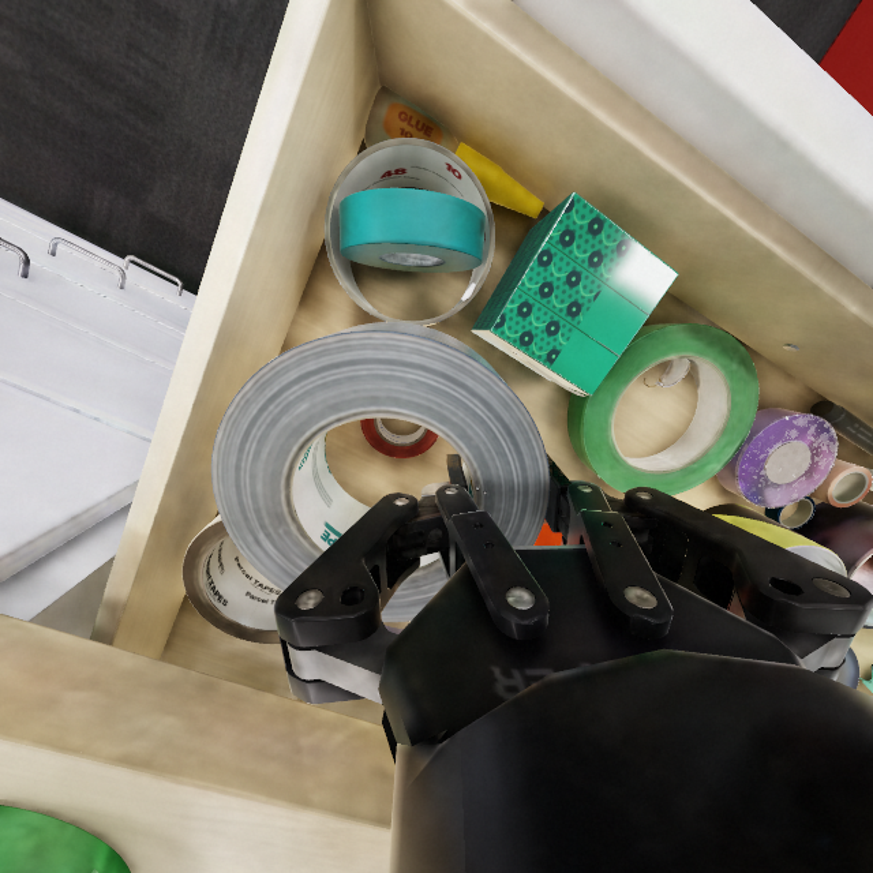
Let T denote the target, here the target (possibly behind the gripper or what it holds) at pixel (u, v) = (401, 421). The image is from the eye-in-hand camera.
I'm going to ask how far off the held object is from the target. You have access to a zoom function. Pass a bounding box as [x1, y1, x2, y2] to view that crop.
[130, 200, 580, 650]
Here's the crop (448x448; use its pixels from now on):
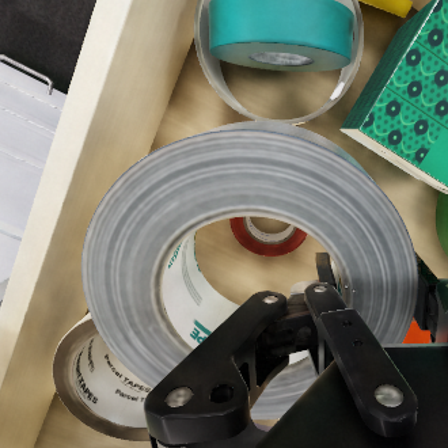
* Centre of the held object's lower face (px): [264, 252]
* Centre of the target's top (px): [270, 219]
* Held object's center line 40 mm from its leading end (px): [255, 290]
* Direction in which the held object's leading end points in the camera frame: [-0.01, -0.38, 0.93]
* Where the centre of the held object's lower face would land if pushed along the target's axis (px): [268, 231]
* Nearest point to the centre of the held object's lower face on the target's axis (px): [267, 238]

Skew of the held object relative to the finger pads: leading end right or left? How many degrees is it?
0 deg

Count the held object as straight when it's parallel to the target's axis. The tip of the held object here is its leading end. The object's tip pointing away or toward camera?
toward

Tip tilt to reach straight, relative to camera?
4° away from the camera.

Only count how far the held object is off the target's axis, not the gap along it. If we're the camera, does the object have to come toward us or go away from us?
toward us
